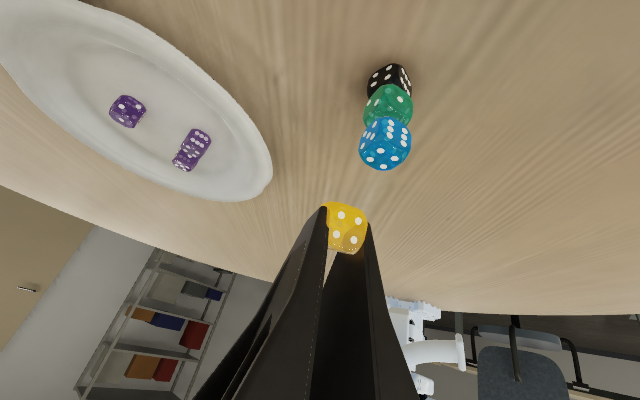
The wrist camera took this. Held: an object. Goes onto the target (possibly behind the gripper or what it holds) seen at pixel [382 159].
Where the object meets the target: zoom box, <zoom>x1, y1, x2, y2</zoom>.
<zoom>260, 120, 420, 280</zoom>
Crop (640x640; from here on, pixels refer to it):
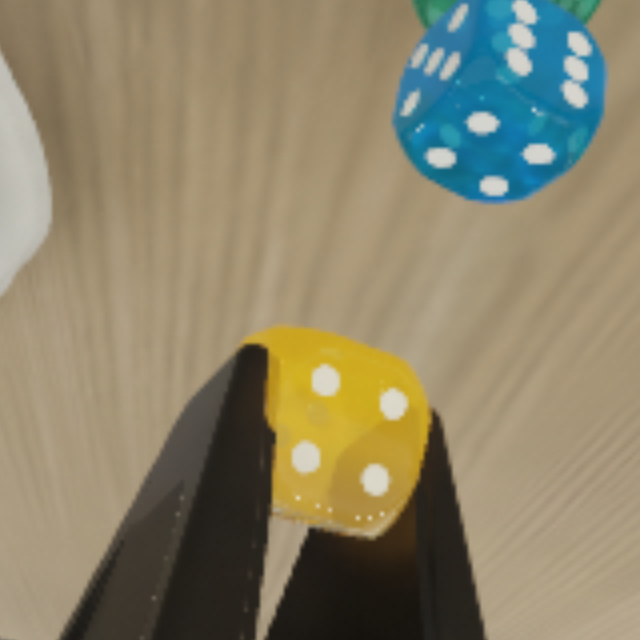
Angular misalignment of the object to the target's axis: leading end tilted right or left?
right
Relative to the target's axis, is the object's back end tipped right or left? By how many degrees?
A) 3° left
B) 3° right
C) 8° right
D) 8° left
A
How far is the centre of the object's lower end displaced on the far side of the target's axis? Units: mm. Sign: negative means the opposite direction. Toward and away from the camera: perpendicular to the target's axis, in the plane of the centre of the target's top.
4.1
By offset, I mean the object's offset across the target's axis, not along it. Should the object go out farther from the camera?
No
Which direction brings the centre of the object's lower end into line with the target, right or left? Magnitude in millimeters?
10.0 mm right
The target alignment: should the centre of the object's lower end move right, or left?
right
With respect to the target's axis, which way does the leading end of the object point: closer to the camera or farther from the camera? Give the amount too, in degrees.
15° closer
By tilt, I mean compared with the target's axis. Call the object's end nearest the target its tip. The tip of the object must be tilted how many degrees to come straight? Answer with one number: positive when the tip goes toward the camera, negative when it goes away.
-15°
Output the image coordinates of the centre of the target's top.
(488, 156)
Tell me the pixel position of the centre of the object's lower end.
(332, 352)
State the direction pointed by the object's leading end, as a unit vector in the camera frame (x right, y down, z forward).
[0.26, -0.94, 0.23]
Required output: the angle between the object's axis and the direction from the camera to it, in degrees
77
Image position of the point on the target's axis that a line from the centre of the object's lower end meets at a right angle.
(461, 350)
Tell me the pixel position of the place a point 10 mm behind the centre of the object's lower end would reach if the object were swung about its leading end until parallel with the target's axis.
(309, 461)
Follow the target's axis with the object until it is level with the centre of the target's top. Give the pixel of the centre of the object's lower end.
(372, 168)
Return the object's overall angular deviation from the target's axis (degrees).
15
